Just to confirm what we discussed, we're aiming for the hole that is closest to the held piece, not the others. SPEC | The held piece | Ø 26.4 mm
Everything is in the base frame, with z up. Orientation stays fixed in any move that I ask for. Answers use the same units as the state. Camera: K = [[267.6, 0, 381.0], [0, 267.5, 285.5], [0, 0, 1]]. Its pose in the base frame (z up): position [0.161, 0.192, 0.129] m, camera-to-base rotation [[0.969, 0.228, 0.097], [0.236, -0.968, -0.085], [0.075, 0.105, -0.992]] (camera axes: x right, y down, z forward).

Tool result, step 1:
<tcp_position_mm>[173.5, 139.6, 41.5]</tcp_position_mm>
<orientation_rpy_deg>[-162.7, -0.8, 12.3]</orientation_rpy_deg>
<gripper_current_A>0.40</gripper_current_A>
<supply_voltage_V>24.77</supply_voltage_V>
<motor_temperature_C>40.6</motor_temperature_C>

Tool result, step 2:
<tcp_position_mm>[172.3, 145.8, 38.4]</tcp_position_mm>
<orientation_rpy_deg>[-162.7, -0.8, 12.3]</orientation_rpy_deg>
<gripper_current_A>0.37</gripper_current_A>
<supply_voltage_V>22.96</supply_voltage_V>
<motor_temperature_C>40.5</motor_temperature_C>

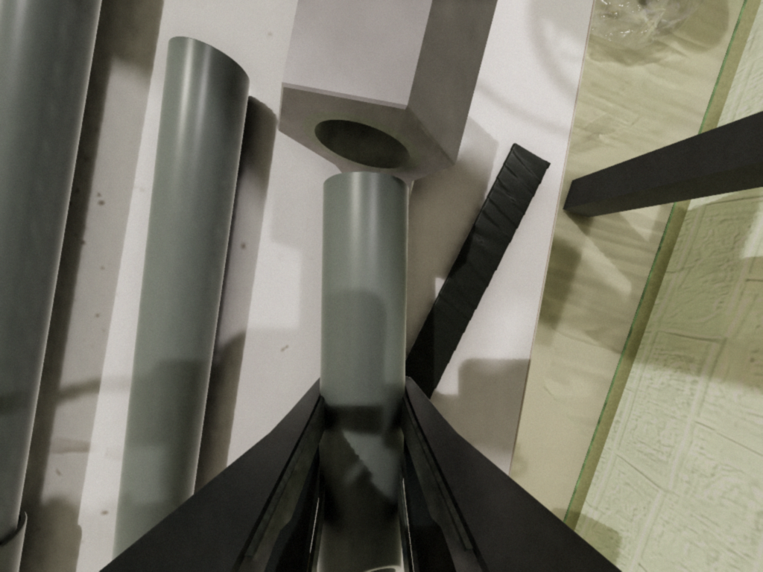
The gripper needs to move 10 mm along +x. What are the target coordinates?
[182.3, 145.8, 38.4]
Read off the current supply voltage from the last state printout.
22.96 V
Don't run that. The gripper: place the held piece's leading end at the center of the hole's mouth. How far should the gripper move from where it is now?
[-3.3, 9.4, 5.4]
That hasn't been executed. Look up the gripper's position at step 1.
[173.5, 139.6, 41.5]
